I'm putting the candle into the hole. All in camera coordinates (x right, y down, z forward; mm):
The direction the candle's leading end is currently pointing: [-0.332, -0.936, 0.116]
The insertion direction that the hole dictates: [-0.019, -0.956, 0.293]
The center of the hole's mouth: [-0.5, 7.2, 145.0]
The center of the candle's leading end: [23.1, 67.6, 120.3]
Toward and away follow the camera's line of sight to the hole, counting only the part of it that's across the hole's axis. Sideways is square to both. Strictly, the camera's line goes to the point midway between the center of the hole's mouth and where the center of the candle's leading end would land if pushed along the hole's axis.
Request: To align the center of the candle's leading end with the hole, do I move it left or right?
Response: Left

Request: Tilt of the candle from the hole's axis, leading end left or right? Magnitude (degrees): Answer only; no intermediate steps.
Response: Left, 17°

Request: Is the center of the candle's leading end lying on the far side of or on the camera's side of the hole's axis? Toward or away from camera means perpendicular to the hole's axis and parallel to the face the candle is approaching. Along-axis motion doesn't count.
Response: Camera's side

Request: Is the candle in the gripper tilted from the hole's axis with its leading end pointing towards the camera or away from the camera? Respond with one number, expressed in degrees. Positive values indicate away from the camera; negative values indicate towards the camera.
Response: -11
